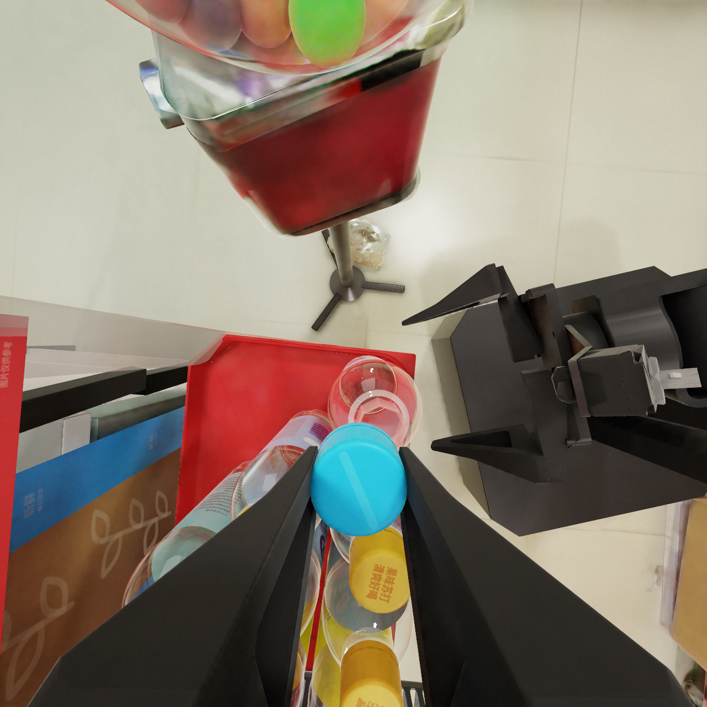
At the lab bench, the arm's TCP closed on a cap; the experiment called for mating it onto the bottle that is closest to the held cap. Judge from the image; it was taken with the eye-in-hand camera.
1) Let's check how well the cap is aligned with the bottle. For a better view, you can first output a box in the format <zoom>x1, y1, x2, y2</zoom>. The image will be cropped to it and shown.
<zoom>240, 380, 420, 560</zoom>
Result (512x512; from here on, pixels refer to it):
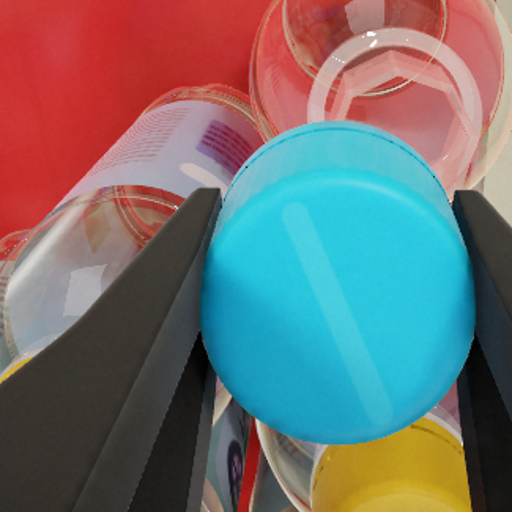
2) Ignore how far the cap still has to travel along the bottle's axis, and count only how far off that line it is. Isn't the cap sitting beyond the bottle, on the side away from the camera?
Yes
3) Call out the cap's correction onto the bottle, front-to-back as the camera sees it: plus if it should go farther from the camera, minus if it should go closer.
-2 mm
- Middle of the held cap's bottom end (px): (335, 238)
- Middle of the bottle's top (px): (402, 142)
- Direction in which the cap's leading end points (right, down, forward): [0.01, -0.02, 1.00]
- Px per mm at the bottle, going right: 6.3
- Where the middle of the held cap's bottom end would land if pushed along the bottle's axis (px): (335, 165)
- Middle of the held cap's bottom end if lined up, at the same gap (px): (422, 208)
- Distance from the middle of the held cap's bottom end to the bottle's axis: 11 mm
